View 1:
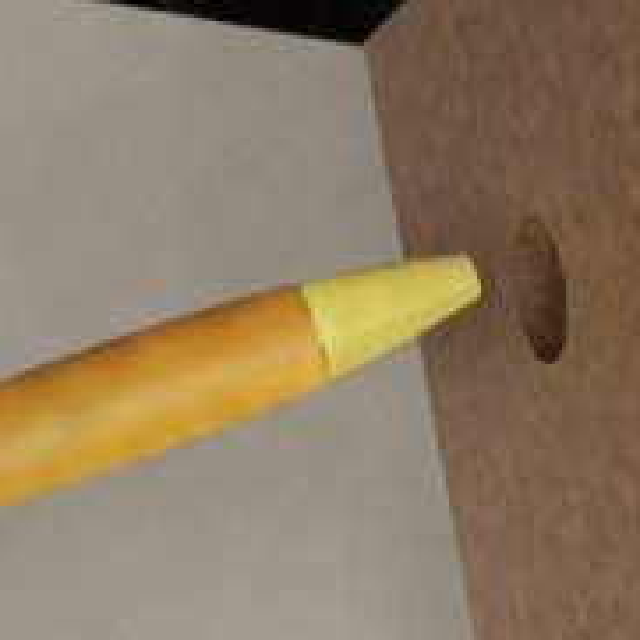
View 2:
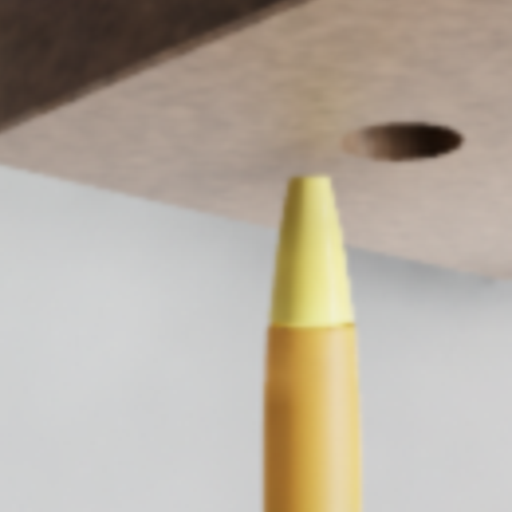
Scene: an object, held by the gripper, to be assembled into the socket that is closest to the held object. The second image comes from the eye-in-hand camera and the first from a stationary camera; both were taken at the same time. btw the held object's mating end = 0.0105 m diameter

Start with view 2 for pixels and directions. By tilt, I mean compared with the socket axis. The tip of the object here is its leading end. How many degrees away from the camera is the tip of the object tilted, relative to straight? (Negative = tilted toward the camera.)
-14°
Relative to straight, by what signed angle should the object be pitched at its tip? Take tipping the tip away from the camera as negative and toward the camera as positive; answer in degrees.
-14°
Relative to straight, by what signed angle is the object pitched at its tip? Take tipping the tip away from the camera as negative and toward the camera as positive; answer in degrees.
+14°
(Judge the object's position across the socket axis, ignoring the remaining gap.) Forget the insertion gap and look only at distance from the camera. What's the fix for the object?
Move it toward the camera.
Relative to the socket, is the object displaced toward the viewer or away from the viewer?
Away from the viewer
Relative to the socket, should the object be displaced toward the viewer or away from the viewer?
Toward the viewer
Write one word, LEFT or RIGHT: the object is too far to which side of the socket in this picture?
LEFT
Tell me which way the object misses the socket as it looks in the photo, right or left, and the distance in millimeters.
Left, 9.7 millimeters
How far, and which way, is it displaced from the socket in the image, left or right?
9.7 mm left
